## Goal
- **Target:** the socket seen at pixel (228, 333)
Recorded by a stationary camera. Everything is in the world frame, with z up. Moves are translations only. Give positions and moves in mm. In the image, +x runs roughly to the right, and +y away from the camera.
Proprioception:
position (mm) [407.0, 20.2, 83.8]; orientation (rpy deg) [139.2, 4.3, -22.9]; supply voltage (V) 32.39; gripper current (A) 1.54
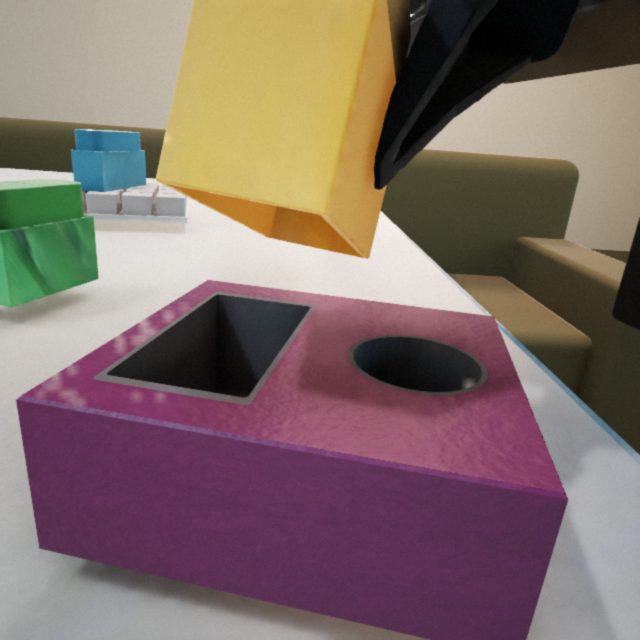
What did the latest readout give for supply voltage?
32.39 V
